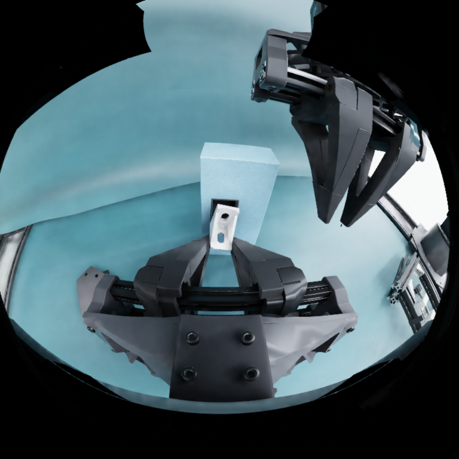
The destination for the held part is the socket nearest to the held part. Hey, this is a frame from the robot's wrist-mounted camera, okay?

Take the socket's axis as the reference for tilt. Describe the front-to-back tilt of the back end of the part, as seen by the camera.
Leaning away from the camera

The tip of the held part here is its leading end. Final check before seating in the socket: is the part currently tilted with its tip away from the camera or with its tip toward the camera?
It is tilted with its tip 8° toward the camera.

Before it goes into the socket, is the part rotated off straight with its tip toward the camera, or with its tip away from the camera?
It's rotated with its tip toward the camera.

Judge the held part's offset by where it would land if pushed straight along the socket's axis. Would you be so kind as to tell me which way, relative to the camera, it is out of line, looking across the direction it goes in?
Toward the camera

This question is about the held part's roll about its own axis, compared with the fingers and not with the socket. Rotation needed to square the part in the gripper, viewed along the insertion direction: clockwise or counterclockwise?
Counterclockwise

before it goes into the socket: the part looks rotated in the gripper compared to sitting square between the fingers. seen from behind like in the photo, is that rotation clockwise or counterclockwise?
clockwise

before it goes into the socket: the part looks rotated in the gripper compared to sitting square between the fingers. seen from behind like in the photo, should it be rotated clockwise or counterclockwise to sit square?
counterclockwise

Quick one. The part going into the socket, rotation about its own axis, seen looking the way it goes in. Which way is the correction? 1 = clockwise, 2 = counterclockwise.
2
